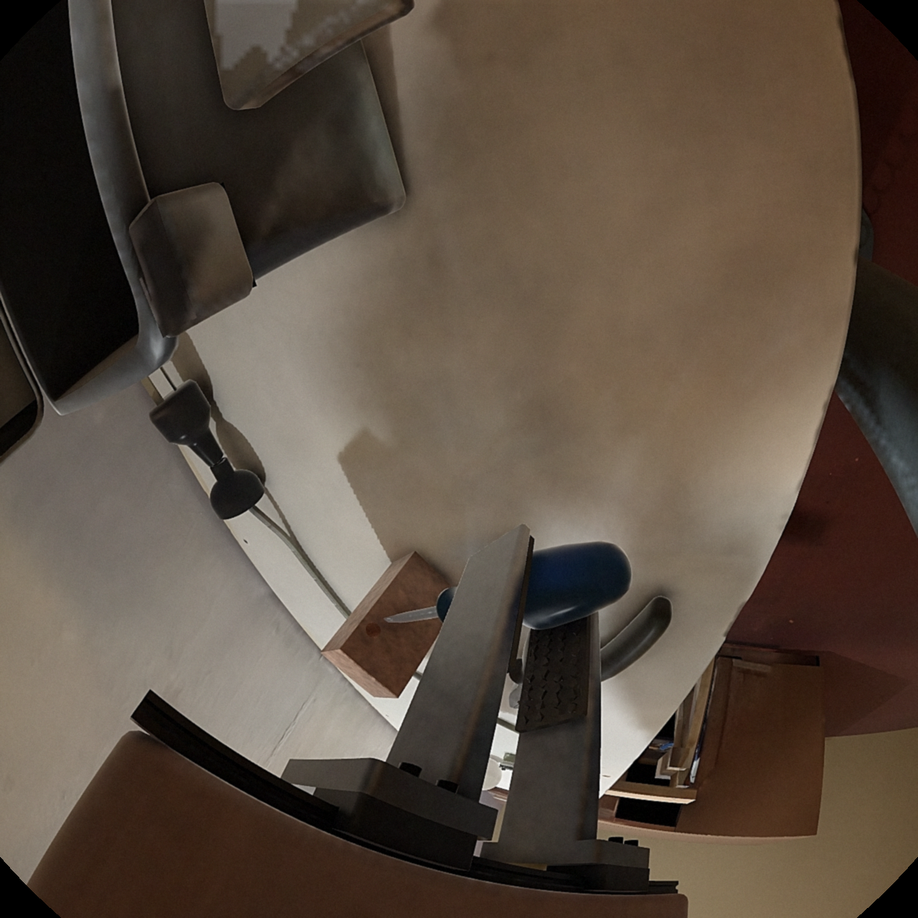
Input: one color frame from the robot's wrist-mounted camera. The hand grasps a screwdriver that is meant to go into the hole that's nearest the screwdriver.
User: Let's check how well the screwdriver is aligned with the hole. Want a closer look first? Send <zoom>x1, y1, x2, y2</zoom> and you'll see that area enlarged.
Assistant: <zoom>330, 580, 430, 680</zoom>
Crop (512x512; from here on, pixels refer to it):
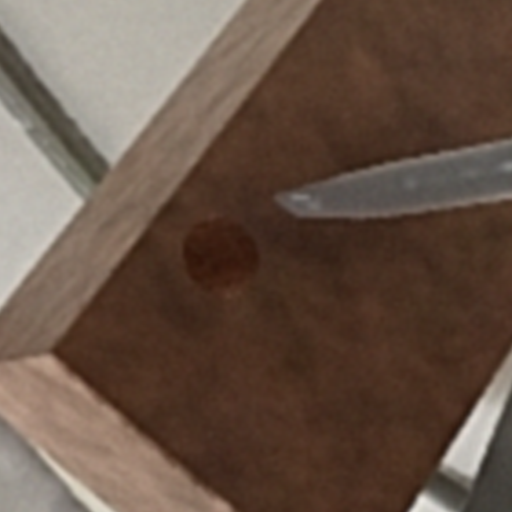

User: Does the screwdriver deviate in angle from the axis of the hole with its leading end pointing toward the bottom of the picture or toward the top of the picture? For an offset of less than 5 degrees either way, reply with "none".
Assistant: none

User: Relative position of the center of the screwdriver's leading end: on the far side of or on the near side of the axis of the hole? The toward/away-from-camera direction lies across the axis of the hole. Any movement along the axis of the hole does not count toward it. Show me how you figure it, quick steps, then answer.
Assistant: Leading end at (288, 206), hole at (221, 255)
Gap along the axis ≈ 1.1 mm
Pushed straight in, it lands at (283, 207)
Its miss has a component of 74.1 px to the far side
Scale that way ≈ 8.26 px/mm
Offset = 74.1 / 8.26 = 9.0 mm
=> far side

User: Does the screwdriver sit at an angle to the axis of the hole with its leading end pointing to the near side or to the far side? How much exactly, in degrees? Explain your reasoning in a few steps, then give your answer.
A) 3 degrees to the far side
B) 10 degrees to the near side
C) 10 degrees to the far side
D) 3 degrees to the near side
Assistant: If it were straight, the screwdriver would be seen about 29° from end-on
It's seen about 26° from end-on
Its back end leans 29 - 26 = 3° to the near side, so its leading end points to the far side
=> A

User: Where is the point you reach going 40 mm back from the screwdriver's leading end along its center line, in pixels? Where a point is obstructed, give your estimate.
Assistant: (475, 173)

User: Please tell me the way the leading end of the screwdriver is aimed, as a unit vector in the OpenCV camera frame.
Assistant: [-0.57, 0.39, 0.72]

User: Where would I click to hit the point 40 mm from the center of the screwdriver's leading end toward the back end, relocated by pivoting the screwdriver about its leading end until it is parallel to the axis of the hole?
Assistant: (487, 146)
